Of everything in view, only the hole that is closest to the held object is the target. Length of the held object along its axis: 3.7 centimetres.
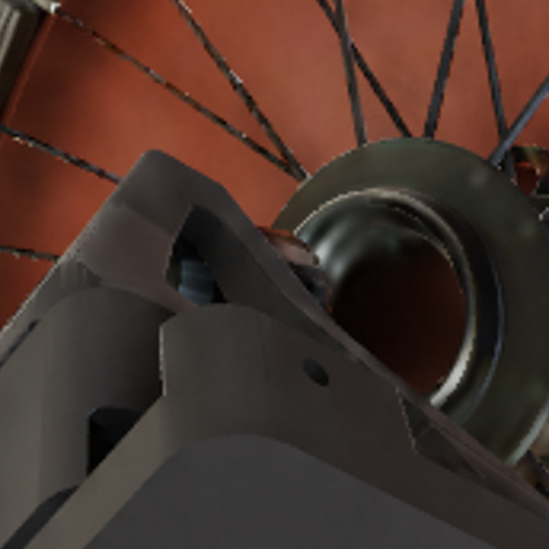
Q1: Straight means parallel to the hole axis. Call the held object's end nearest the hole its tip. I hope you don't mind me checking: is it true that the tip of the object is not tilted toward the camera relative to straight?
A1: No
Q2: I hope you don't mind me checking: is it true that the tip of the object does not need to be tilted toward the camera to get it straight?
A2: Yes
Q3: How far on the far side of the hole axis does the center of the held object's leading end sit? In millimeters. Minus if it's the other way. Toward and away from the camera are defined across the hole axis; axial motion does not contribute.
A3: +13
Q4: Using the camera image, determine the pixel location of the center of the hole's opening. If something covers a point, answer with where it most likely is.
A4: [362, 310]
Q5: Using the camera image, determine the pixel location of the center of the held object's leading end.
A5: [281, 306]
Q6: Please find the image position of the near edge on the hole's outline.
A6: [460, 329]
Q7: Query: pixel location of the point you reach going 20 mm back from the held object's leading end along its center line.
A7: [192, 290]
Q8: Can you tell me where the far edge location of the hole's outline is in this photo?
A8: [275, 293]
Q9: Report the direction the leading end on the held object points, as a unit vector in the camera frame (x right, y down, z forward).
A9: [0.73, 0.27, 0.63]
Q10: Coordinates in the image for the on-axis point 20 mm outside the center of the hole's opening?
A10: [288, 295]
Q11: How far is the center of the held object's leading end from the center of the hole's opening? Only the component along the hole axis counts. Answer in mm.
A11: 3 mm
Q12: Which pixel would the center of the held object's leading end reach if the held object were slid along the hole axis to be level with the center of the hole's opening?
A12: [291, 308]
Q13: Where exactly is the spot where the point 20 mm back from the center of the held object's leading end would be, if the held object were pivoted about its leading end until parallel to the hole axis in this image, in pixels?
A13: [204, 291]
